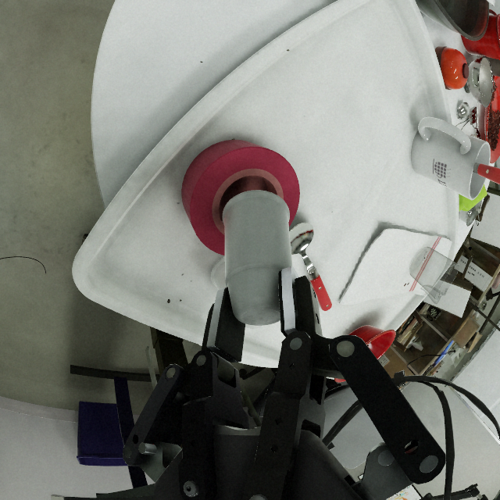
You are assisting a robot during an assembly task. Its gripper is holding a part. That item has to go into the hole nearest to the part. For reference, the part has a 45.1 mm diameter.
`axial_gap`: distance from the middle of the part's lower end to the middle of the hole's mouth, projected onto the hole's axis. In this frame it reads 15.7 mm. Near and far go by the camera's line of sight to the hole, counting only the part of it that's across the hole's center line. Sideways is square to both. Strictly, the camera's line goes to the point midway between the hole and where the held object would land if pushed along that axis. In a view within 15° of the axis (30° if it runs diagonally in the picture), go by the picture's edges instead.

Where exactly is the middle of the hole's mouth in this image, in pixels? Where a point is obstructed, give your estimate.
x=249, y=206
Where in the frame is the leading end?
x=256, y=215
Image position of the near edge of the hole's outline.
x=228, y=186
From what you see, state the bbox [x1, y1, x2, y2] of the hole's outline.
[218, 175, 277, 234]
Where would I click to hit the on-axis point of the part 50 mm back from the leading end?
x=259, y=279
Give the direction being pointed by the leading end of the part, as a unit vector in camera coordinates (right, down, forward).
[-0.02, -0.78, 0.63]
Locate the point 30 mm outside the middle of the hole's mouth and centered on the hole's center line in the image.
x=268, y=223
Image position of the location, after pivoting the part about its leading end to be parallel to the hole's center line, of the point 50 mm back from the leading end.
x=295, y=254
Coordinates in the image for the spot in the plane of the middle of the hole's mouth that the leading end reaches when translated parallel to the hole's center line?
x=247, y=207
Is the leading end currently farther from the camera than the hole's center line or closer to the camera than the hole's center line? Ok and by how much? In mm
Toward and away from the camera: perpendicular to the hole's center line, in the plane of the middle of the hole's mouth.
Closer, 1.0 mm
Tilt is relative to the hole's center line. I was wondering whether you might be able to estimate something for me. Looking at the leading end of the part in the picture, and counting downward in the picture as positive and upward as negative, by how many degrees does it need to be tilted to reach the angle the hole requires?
+28°
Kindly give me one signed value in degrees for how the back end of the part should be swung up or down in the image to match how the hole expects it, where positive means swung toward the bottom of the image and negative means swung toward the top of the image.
-28°
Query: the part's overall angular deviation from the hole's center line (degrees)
28 degrees
